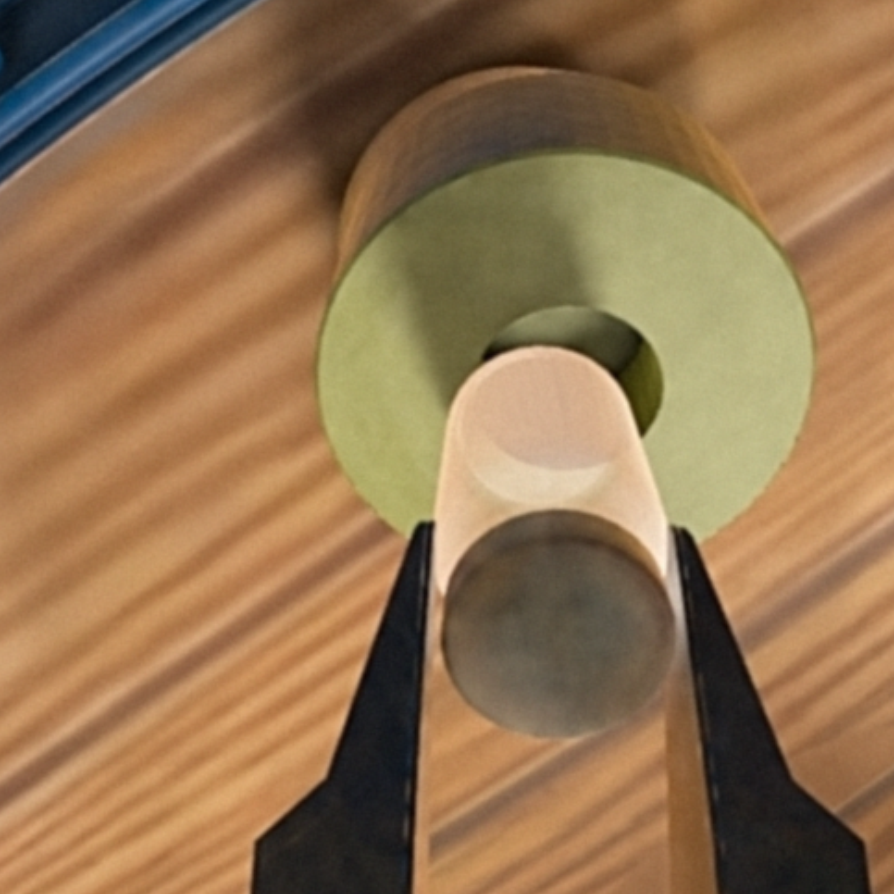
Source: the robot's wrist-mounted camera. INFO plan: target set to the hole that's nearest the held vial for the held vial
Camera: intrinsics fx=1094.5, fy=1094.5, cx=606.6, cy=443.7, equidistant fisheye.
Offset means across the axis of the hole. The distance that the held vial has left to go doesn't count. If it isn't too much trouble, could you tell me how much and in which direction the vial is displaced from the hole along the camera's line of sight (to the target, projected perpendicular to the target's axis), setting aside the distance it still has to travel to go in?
1.9 mm away from the camera
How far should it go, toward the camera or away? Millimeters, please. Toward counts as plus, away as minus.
+1.9 mm
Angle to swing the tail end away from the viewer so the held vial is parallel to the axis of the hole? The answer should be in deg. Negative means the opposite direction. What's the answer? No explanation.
14
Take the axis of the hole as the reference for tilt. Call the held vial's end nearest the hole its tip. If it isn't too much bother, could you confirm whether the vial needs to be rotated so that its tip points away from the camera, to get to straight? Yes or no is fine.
No
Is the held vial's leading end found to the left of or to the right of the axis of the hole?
Left
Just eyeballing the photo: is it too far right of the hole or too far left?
It's too far left.
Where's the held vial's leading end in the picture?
(539, 431)
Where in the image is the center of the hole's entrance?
(568, 392)
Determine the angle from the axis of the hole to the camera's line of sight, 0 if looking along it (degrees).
32 deg
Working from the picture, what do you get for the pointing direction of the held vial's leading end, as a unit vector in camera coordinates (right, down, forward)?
[-0.09, -0.35, 0.93]
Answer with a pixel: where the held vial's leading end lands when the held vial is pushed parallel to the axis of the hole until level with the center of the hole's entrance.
(538, 407)
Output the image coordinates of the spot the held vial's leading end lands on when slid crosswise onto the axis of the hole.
(571, 415)
